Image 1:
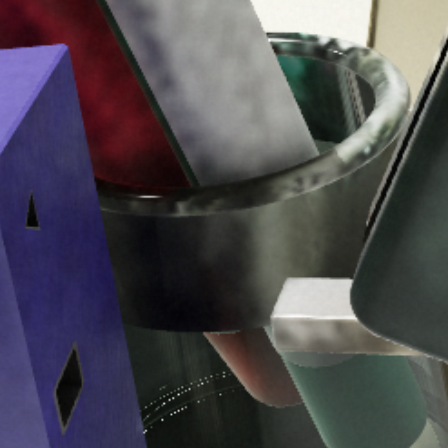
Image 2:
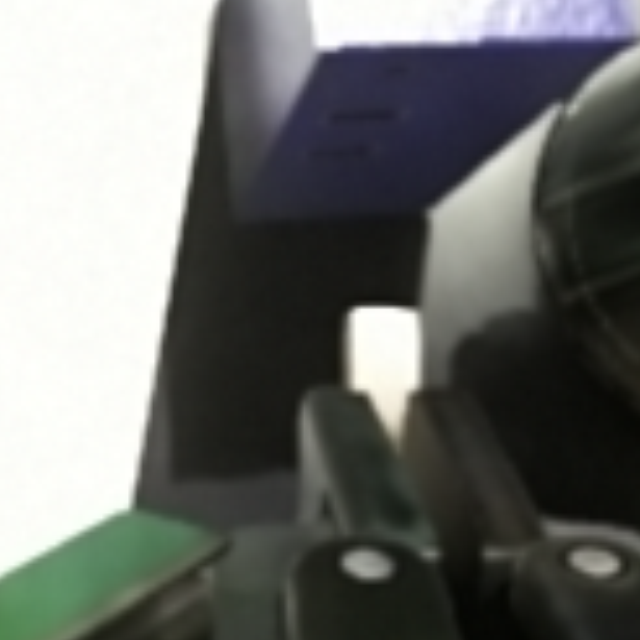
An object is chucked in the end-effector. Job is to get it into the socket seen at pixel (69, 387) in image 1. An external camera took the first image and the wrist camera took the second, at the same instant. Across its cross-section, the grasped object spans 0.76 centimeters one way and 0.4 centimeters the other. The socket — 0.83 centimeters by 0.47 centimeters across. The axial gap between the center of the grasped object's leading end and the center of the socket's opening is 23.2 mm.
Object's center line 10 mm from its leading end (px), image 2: x=381, y=407
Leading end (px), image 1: x=279, y=313
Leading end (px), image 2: x=382, y=312
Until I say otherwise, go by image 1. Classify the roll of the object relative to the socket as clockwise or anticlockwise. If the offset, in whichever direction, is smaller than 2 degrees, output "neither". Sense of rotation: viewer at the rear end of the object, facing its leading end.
neither
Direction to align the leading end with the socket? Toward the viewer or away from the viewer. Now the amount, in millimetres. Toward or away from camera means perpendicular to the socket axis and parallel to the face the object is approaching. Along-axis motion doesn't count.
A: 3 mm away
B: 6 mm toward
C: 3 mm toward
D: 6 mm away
D
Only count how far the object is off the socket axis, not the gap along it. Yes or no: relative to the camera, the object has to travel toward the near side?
No
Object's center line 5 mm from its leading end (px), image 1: x=332, y=315
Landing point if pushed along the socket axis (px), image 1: x=48, y=320
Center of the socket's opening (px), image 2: x=365, y=115
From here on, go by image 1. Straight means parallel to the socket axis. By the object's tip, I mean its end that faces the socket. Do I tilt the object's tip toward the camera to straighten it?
Yes.
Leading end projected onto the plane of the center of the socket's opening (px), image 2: x=363, y=97
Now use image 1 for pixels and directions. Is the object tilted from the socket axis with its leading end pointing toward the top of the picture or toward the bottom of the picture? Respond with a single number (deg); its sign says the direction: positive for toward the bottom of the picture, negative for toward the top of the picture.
-3
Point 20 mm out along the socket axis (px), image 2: x=381, y=291
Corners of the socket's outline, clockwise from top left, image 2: x=332, y=112, x=405, y=109, x=397, y=118, x=326, y=122
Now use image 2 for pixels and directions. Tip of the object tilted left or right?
Right
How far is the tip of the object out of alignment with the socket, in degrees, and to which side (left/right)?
5 degrees, right
